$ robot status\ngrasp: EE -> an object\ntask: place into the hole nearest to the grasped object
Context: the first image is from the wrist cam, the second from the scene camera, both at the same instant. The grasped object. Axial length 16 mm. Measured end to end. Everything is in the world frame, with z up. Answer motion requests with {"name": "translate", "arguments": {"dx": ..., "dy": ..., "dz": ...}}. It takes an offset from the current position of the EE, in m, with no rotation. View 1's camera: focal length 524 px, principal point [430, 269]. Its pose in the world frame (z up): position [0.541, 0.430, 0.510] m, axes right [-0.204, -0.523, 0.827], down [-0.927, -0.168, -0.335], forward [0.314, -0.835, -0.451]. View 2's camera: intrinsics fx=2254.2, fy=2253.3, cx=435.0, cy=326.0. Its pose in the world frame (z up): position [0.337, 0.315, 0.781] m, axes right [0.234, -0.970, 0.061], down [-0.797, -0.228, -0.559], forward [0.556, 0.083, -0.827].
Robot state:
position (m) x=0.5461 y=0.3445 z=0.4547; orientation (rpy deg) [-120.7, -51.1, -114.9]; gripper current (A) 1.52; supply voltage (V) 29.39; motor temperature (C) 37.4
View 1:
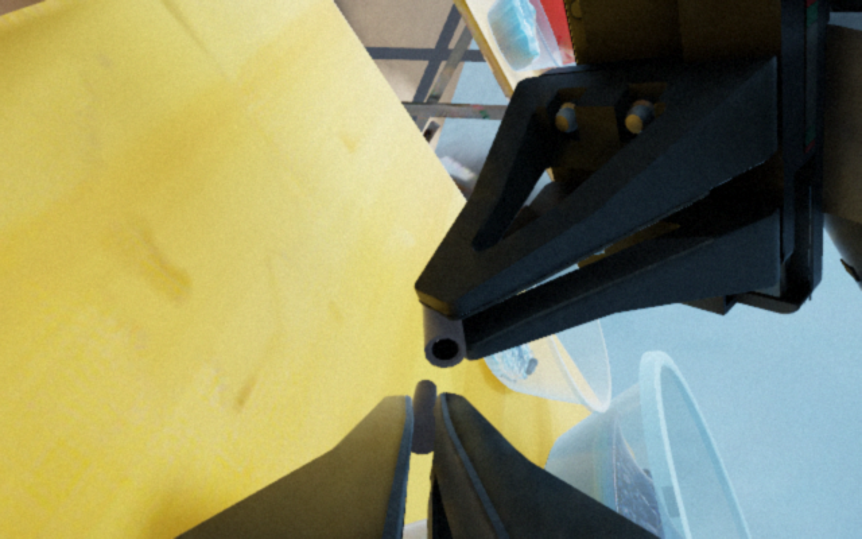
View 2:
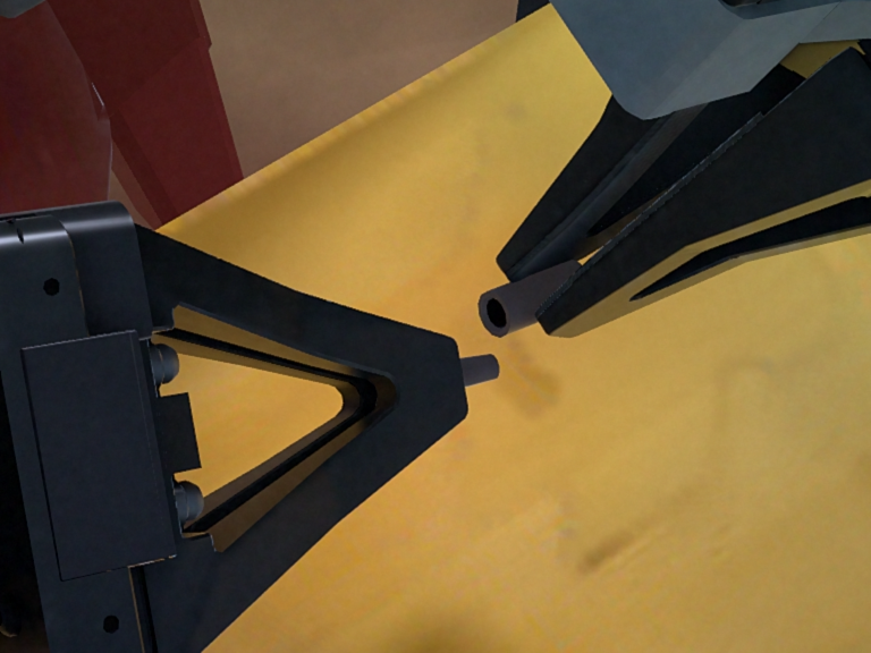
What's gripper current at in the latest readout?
1.52 A

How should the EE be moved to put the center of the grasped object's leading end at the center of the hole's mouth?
{"name": "translate", "arguments": {"dx": 0.0059, "dy": 0.0016, "dz": 0.0072}}
